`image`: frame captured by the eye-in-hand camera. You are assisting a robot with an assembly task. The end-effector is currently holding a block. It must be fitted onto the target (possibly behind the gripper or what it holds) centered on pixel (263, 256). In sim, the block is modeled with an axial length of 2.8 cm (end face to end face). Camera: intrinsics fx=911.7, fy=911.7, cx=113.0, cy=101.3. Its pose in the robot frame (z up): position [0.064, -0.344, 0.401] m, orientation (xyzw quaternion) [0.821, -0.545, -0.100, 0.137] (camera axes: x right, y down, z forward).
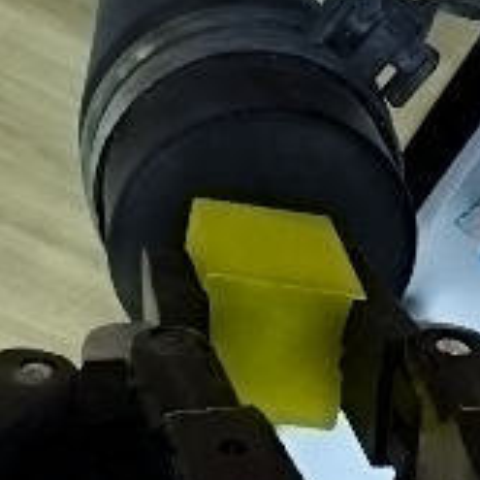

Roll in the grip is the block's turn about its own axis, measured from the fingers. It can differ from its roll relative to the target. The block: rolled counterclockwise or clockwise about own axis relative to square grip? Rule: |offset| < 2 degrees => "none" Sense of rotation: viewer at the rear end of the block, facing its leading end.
Clockwise
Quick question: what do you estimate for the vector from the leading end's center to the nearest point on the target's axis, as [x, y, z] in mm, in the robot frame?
[-1.3, -5.2, 0.0]
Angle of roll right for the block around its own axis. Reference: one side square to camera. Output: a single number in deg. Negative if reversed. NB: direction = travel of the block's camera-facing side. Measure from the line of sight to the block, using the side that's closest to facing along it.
22
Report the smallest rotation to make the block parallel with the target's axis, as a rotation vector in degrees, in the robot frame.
[0, 0, 0]
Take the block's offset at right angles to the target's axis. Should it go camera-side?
No.
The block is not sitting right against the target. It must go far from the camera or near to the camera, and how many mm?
Far from the camera, by 4.3 mm.
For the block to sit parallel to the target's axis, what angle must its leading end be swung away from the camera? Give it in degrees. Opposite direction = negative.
0
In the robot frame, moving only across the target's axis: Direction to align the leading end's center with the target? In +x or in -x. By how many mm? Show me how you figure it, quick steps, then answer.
Move right ≈ 3.2 mm, along [0.63, -0.78, 0.00]
Move away from the camera ≈ 4.3 mm, along [-0.78, -0.63, 0.00]
x: 3.2 × 0.63 + 4.3 × -0.78 = -1.3 mm
Answer: -x, 1.3 mm
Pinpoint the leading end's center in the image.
[249, 267]
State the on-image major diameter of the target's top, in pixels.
305 px
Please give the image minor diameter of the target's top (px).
266 px
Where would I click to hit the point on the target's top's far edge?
[296, 379]
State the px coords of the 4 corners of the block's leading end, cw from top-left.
[192, 195], [331, 212], [303, 334], [171, 319]
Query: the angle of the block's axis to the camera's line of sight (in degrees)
31 degrees
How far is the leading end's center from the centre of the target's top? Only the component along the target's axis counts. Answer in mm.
9.9 mm
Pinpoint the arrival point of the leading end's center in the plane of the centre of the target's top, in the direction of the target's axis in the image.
[243, 242]
